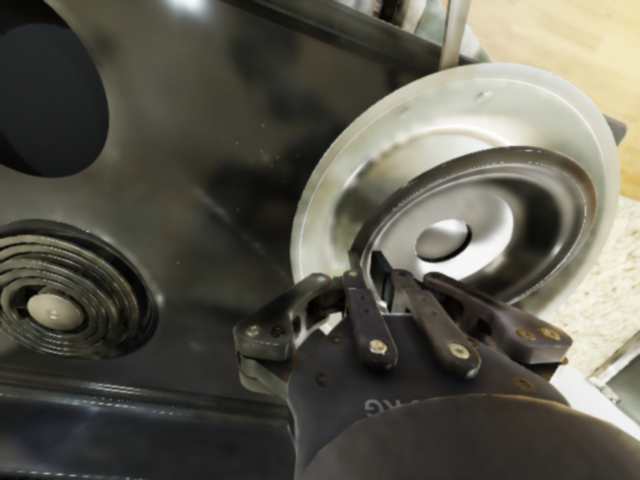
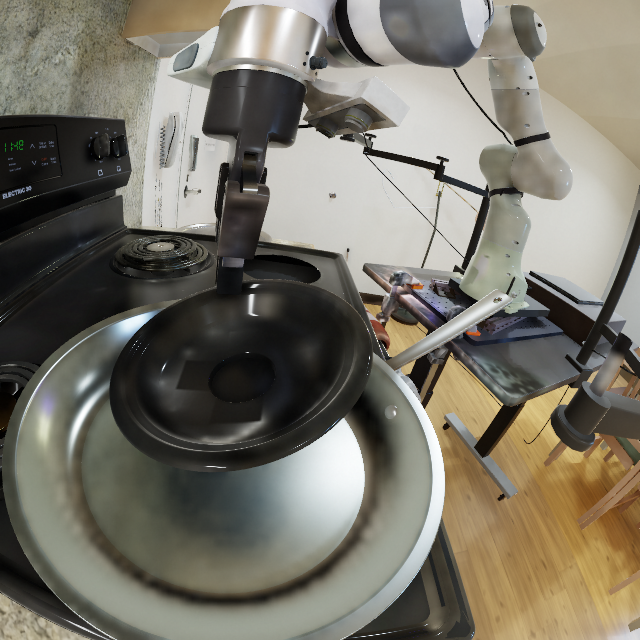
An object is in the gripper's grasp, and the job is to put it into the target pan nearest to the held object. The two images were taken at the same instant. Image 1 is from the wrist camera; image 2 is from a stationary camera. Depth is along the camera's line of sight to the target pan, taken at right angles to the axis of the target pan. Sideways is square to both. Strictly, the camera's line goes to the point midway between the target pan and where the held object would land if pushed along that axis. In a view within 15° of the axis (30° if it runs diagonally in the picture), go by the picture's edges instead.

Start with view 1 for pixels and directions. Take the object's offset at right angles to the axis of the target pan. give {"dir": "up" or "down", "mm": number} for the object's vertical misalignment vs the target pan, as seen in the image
{"dir": "up", "mm": 3.5}
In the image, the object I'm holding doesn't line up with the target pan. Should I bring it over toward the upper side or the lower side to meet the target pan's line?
lower
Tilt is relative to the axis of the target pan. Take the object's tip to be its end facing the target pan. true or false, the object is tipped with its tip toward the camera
true
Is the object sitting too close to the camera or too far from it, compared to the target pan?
Too close
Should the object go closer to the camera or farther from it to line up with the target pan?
Farther
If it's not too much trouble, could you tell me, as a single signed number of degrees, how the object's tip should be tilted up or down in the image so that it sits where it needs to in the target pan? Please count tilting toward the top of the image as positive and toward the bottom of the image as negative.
-12°
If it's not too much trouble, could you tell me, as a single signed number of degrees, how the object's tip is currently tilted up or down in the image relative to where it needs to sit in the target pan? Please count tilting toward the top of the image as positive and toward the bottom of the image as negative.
+12°
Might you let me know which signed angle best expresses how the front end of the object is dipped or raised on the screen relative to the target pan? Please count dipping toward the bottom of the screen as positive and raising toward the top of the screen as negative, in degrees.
-12°
